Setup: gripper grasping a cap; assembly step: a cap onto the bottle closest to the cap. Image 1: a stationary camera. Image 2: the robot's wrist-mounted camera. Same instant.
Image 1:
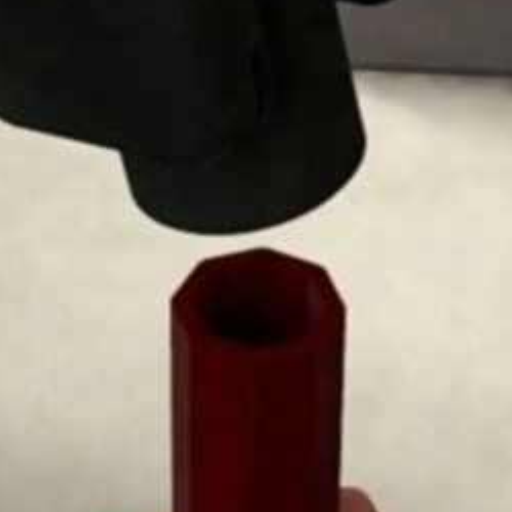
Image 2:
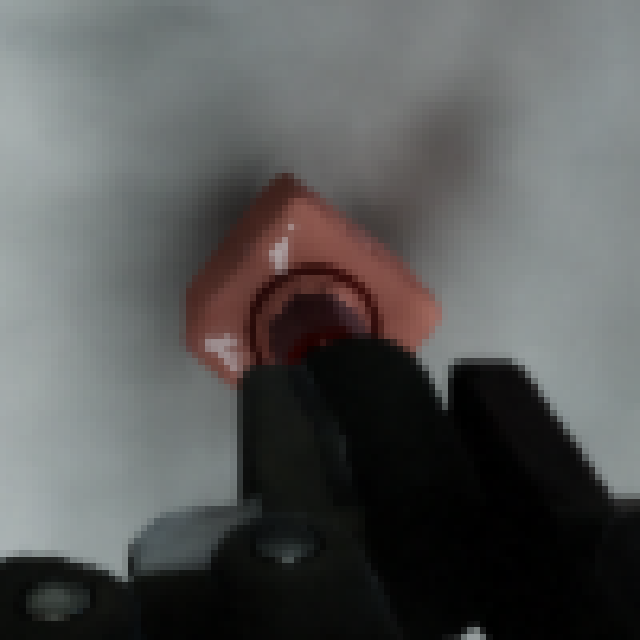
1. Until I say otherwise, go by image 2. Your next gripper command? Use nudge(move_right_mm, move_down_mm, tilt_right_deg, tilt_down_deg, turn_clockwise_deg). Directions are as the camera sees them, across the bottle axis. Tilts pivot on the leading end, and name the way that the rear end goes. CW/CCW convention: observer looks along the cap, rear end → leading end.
nudge(-1.6, 0.1, -4, -12, 0)
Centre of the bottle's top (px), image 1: (258, 304)
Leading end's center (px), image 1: (248, 163)
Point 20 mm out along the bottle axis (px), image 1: (261, 87)
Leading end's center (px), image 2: (357, 406)
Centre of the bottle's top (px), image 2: (332, 379)
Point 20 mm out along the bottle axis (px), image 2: (347, 419)
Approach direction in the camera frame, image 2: [0.06, -0.12, 0.99]
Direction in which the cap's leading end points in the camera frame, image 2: [-0.02, -0.33, 0.95]
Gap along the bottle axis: 14.3 mm
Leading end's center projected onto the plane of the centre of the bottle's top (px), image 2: (346, 378)
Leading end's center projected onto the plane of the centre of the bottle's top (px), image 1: (246, 316)
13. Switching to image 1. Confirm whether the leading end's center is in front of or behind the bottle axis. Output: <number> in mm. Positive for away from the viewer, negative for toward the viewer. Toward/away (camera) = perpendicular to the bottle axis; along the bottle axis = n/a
-1.3
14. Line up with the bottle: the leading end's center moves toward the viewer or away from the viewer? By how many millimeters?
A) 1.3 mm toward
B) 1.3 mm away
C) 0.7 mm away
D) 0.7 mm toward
B
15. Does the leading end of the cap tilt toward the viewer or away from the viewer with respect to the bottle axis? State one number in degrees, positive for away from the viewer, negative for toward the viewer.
-4
